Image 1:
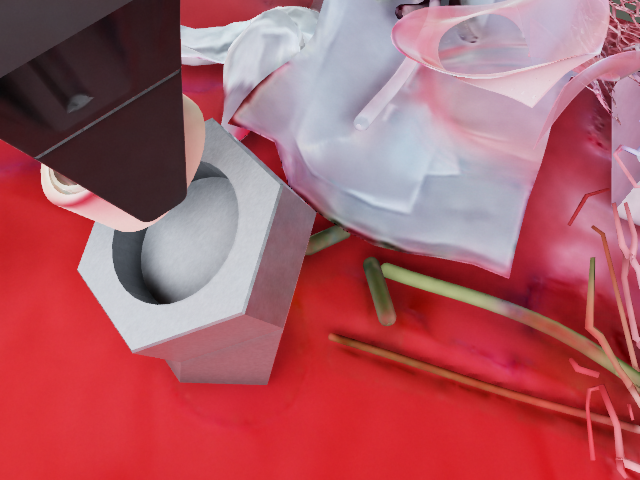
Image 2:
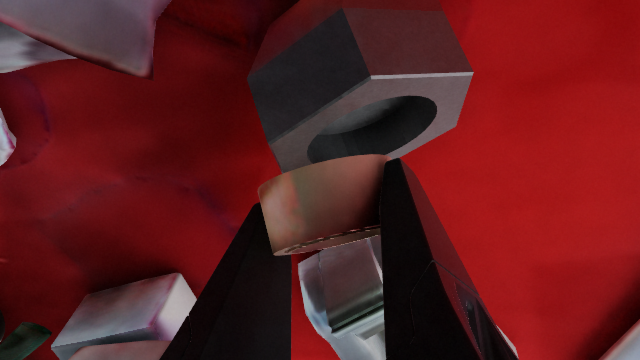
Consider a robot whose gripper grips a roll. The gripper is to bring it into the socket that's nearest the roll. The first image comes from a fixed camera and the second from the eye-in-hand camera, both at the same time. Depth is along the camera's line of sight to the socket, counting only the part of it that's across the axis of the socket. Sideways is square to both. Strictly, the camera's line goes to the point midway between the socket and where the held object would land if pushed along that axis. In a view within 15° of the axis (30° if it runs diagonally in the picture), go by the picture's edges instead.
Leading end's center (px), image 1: [152, 163]
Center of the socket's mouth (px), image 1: [172, 229]
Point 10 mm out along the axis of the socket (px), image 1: [145, 216]
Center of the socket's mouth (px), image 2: [372, 134]
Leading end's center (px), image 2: [324, 174]
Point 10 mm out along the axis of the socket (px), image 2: [385, 167]
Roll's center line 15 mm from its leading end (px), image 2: [339, 228]
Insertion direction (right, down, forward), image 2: [-0.31, -0.89, 0.34]
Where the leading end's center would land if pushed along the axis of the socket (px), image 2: [316, 152]
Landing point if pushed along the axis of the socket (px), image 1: [168, 173]
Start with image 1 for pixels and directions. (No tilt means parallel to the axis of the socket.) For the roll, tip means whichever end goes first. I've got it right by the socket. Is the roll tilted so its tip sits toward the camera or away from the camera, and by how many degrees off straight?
Tip toward the camera, 8°
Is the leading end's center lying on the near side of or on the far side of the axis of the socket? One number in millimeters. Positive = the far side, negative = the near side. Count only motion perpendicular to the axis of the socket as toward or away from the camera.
10.7
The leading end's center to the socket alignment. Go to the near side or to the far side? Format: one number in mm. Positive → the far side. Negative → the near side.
-10.7
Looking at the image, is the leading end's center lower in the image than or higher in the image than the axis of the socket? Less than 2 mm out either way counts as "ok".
Higher
